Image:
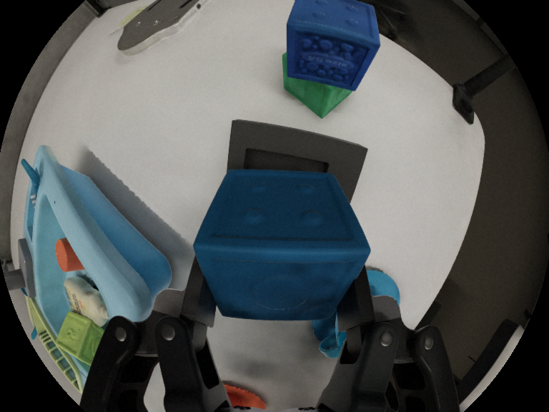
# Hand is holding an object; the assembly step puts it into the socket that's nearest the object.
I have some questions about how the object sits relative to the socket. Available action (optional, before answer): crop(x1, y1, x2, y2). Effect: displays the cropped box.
crop(150, 90, 410, 350)
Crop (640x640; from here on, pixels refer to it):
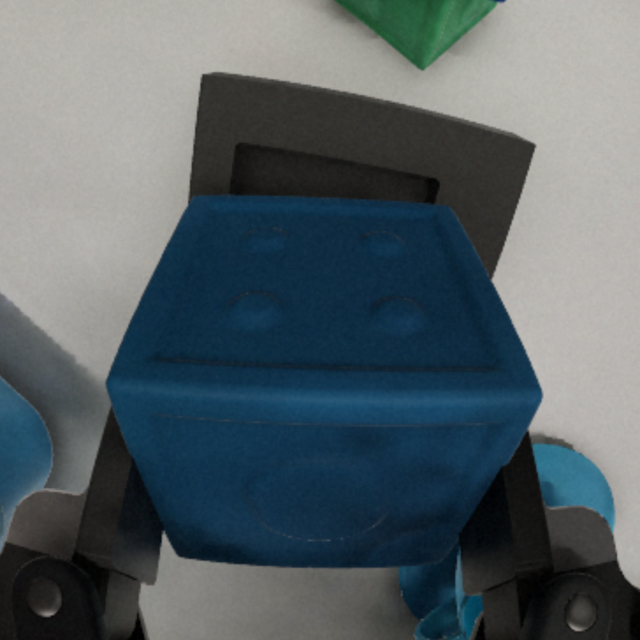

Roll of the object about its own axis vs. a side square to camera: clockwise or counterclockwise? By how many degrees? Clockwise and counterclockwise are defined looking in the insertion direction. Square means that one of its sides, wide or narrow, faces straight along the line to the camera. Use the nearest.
clockwise, 3°

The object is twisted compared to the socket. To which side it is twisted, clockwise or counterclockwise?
Counterclockwise

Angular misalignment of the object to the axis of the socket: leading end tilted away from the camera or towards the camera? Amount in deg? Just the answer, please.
towards, 8°

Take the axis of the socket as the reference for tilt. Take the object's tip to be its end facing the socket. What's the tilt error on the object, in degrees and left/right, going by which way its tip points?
2° left

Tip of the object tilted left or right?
Left

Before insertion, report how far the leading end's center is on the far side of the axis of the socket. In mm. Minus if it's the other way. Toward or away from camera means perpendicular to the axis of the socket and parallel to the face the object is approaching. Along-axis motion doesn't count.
0.3

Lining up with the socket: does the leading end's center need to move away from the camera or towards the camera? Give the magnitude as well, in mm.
towards, 0.3 mm

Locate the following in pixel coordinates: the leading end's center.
(316, 300)

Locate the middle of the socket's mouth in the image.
(320, 253)

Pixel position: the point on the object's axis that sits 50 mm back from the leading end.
(315, 491)

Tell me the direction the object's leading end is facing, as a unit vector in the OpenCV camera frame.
[0.02, -0.58, 0.81]

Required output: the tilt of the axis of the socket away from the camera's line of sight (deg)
24°

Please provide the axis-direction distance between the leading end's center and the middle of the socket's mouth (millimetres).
27.0 mm

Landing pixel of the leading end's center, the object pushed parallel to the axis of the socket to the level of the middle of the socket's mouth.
(318, 254)
